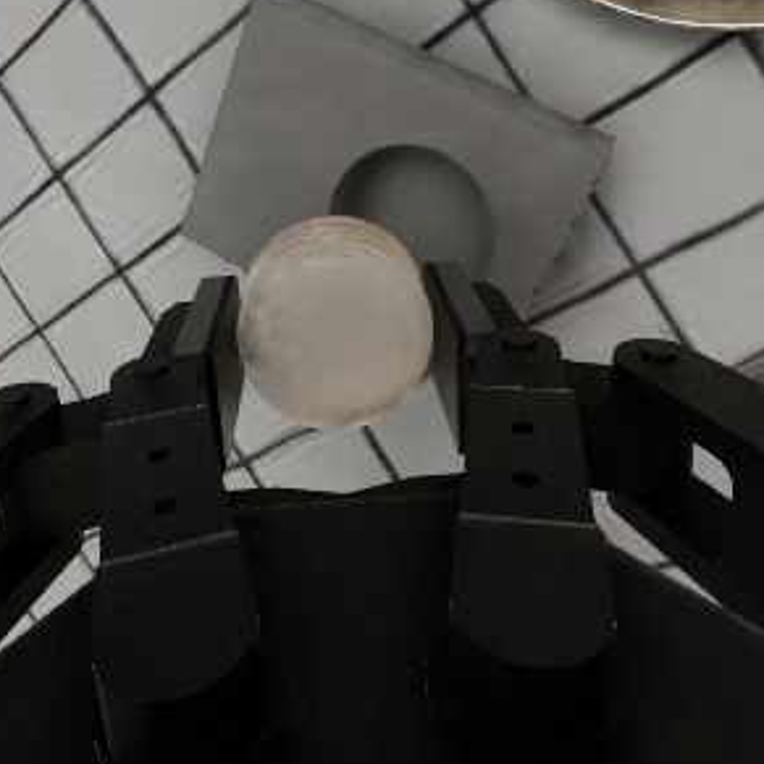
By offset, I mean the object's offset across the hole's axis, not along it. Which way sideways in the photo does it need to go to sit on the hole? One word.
right
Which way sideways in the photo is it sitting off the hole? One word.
left
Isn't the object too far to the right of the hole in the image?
No
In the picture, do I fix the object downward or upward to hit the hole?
Fix it upward in the picture.
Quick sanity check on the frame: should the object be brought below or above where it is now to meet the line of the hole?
Above
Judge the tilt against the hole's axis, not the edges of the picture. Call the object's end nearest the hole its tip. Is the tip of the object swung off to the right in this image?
No.
